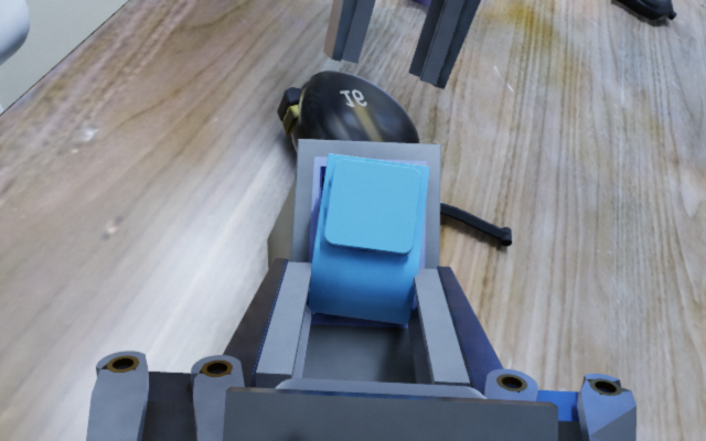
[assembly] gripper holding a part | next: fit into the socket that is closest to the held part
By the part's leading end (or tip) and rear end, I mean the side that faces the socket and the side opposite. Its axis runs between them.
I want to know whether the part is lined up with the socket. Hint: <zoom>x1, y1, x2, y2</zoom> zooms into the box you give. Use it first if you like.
<zoom>170, 70, 500, 400</zoom>
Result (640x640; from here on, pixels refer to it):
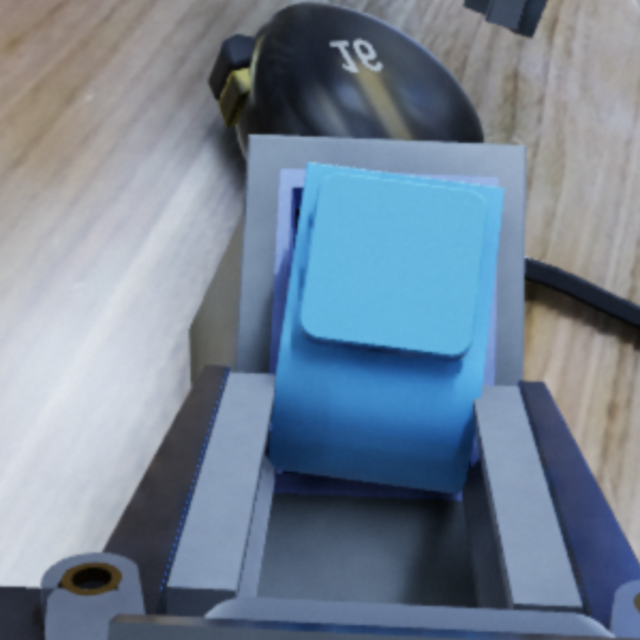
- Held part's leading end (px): [382, 341]
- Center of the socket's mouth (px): [383, 330]
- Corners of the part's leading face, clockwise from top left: [310, 197], [490, 220], [459, 494], [270, 468]
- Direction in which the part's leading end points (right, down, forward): [-0.01, 0.22, 0.98]
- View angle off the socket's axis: 10 degrees
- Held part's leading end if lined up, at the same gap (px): [383, 330]
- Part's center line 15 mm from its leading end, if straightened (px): [385, 327]
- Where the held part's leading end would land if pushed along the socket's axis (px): [382, 342]
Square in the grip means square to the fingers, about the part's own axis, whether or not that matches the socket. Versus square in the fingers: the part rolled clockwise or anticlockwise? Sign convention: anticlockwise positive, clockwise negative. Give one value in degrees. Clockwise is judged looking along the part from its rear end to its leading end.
-5
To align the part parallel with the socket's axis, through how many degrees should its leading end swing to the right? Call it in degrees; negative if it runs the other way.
0
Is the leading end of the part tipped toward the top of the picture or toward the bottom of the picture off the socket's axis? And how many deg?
1 degree down
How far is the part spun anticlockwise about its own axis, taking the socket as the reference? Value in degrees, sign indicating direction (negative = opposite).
-5
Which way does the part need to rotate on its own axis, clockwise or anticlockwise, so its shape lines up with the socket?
Anticlockwise
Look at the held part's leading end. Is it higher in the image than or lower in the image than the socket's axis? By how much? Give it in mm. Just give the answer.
2 mm lower
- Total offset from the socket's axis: 2 mm
